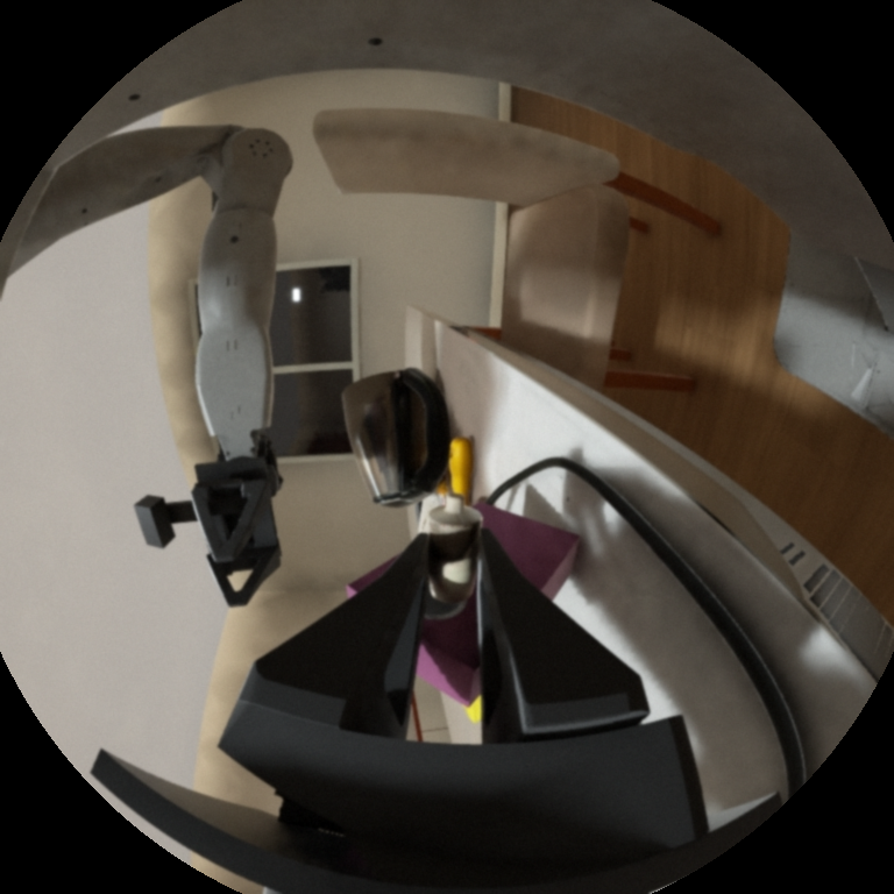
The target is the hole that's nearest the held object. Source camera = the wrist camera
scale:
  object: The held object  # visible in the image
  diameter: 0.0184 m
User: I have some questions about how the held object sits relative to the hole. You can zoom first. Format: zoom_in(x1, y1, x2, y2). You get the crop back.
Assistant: zoom_in(340, 450, 550, 660)
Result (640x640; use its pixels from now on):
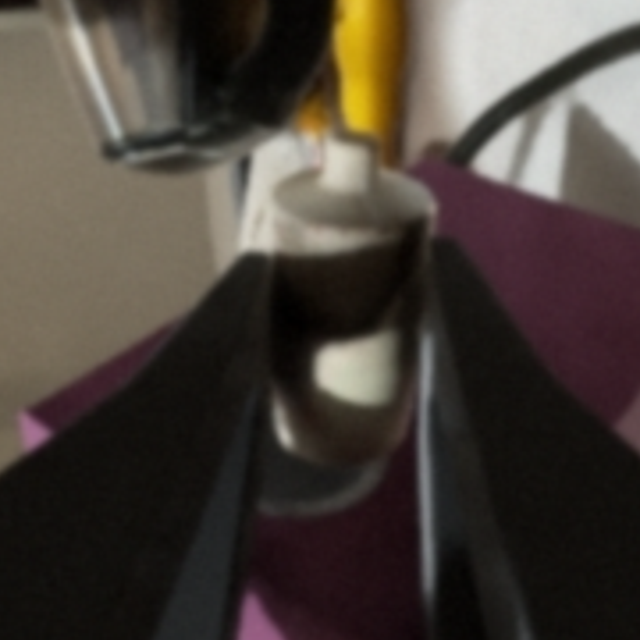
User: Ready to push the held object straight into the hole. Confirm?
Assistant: No. Swing the held object's back end 7° to the near side, pivoting on its leading end. Shift the held object 5.6 mm left. Then guide it straight in.
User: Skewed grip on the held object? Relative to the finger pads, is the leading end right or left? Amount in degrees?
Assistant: 1° left
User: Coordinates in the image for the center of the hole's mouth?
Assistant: [294, 447]
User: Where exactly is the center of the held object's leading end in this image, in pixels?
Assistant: [340, 431]
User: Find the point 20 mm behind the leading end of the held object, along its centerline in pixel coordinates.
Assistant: [347, 291]
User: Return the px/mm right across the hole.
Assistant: 8.1
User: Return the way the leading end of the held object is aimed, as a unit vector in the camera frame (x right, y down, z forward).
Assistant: [-0.03, 0.98, 0.22]
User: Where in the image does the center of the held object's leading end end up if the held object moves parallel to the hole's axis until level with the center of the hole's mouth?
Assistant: [339, 450]
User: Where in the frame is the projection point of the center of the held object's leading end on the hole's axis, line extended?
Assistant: [294, 428]
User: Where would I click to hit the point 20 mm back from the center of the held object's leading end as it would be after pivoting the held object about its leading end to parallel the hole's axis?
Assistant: [344, 302]
